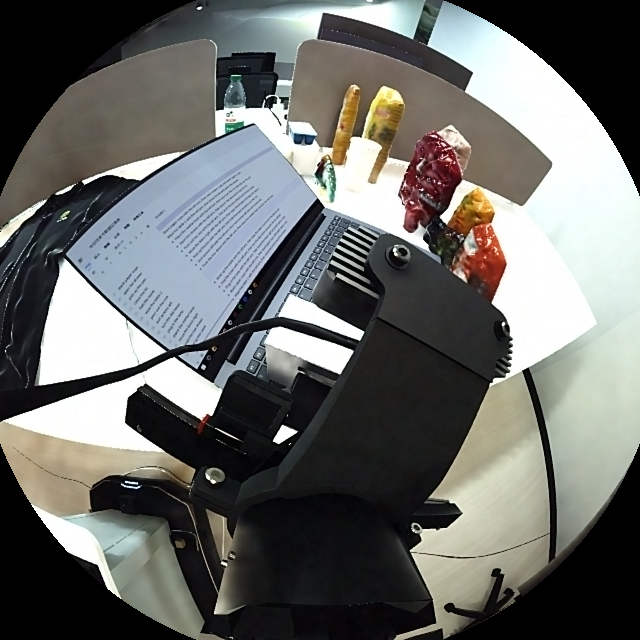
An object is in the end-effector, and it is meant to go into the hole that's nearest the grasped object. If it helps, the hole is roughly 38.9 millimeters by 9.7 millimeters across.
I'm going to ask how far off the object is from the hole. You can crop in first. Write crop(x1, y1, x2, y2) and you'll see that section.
crop(270, 350, 370, 450)
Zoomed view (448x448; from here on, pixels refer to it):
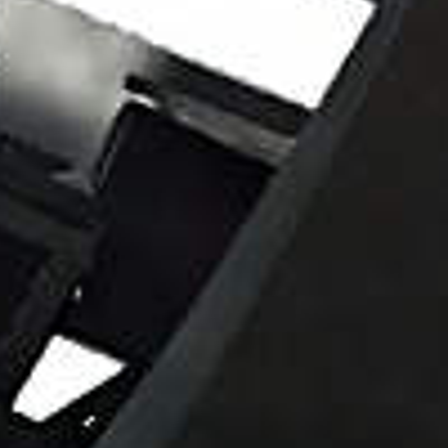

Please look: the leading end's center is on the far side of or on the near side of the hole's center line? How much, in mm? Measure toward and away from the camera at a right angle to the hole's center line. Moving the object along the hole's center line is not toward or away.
Unclear from this view: somewhere between 1 mm to the near side and 9 mm to the far side. A closer look or another angle would help.

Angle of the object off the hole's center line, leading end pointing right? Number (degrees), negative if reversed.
-0.7

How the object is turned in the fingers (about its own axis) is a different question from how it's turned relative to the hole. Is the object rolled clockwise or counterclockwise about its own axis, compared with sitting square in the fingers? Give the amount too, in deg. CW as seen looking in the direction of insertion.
0.5° clockwise

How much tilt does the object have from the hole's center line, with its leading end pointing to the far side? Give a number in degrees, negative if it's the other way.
6.8

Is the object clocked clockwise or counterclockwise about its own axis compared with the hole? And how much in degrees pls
8.5° clockwise

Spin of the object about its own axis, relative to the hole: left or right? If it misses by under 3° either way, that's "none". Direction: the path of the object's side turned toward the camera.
Right
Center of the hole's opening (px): (233, 125)
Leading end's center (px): (223, 151)
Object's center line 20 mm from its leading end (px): (184, 256)
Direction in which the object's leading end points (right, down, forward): [0.31, -0.73, 0.61]
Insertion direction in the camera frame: [0.34, -0.79, 0.51]
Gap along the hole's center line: 3 mm
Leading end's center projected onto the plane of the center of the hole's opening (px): (230, 132)
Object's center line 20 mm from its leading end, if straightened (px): (181, 259)
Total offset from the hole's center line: 4 mm
